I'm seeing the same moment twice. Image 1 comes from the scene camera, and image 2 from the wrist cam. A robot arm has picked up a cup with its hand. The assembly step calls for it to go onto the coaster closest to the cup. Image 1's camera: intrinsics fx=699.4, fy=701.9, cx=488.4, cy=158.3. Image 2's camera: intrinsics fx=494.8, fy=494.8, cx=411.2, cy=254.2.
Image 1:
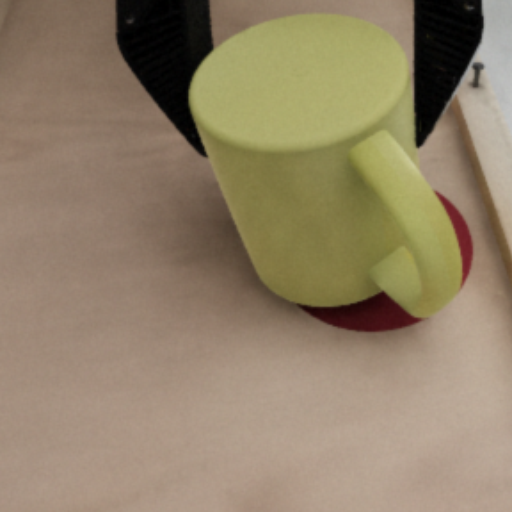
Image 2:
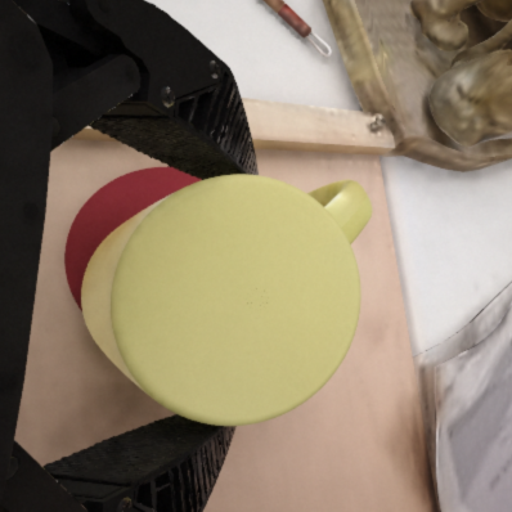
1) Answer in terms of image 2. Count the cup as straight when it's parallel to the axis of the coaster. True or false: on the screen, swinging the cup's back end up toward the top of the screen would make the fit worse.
False
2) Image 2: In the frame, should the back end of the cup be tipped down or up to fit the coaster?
up
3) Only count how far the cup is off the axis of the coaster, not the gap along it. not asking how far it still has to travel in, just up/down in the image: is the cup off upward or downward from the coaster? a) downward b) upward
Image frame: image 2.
a
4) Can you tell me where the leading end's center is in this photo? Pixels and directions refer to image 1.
(338, 234)
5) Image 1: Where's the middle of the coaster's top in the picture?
(375, 245)
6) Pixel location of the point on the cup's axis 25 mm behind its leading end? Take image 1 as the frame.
(329, 198)
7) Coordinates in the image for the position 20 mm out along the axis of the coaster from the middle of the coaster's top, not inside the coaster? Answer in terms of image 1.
(375, 217)
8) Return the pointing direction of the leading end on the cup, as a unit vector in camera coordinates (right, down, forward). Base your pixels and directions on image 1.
[0.01, 0.70, 0.71]
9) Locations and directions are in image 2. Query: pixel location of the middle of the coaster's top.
(180, 259)
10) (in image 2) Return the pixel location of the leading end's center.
(181, 292)
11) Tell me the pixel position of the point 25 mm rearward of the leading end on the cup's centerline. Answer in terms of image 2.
(196, 294)
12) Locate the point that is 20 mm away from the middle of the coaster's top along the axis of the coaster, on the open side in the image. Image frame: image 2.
(191, 252)
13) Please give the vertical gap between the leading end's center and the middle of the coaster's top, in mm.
7.4 mm
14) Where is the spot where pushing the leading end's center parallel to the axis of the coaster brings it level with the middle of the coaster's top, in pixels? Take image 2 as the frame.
(177, 293)
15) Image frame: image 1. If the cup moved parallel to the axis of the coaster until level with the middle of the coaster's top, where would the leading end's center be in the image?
(339, 244)
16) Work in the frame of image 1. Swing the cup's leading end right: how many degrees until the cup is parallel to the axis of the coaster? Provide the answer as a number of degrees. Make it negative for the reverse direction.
-7
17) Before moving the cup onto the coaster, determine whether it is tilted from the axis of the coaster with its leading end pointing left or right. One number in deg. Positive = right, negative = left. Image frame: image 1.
7
